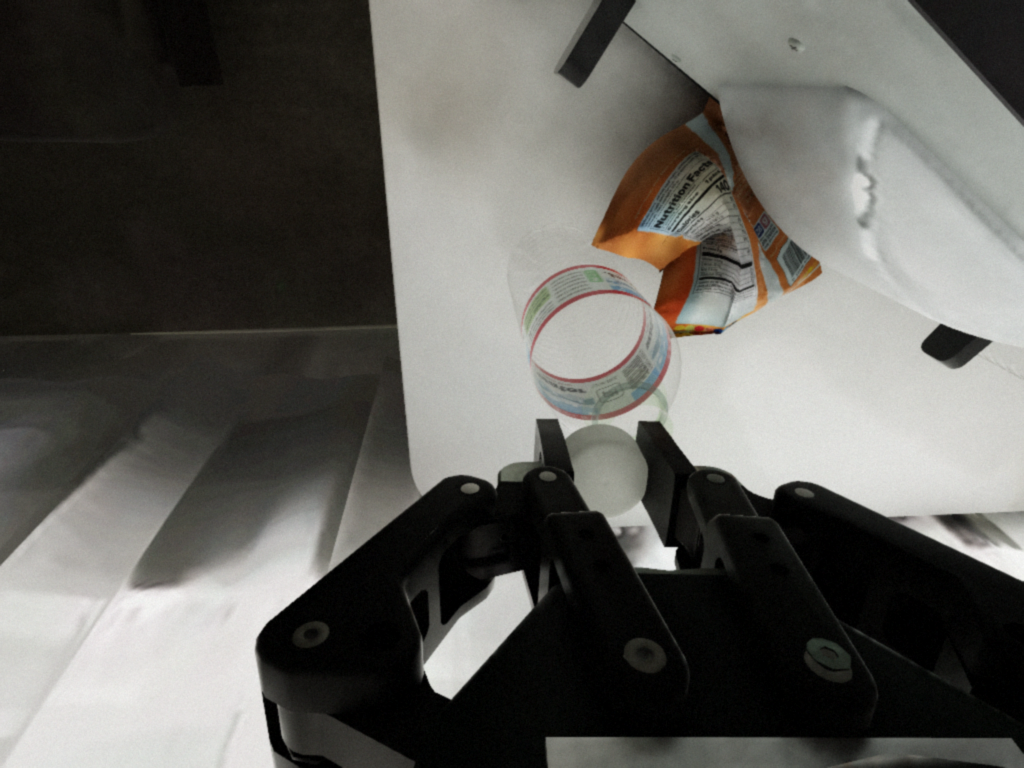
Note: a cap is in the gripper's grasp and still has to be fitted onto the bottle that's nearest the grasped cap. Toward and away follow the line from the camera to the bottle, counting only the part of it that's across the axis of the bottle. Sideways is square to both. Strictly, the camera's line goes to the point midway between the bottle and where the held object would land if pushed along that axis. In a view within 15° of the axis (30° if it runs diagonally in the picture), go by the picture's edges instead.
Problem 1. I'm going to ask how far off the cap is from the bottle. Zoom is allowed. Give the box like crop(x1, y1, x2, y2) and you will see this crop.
crop(460, 300, 730, 570)
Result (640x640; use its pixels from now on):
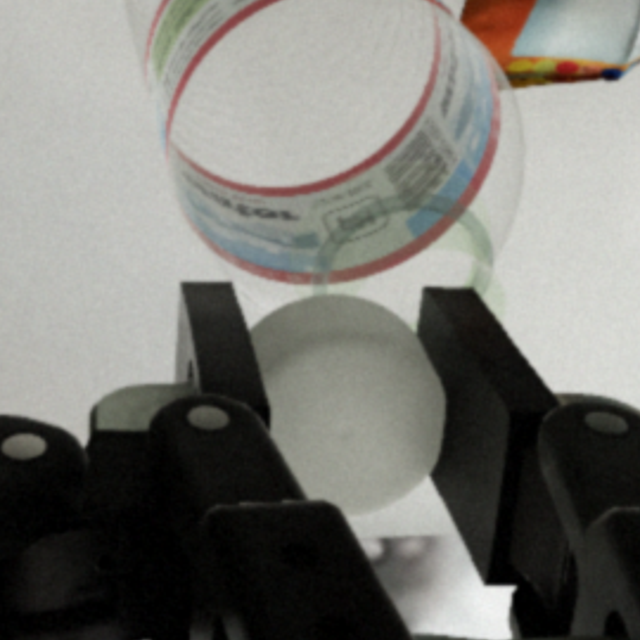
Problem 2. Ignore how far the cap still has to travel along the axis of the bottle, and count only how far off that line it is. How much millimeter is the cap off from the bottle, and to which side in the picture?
16 mm to the left
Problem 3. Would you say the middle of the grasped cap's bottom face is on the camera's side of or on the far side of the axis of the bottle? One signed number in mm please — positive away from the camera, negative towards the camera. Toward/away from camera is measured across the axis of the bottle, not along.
-9
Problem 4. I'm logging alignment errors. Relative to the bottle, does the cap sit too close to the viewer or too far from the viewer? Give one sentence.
It sits too close to the viewer.
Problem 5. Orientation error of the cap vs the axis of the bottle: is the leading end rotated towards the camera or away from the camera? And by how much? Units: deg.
away, 11 degrees
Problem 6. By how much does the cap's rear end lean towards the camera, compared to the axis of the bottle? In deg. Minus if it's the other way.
11
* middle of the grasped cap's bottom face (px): [326, 389]
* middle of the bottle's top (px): [404, 277]
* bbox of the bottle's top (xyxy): [312, 198, 495, 350]
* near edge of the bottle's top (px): [375, 205]
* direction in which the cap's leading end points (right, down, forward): [-0.03, -0.33, 0.94]
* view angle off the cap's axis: 30 degrees
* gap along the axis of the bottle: 28 mm
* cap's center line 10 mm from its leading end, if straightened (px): [344, 439]
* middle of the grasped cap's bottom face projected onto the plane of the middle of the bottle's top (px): [284, 272]
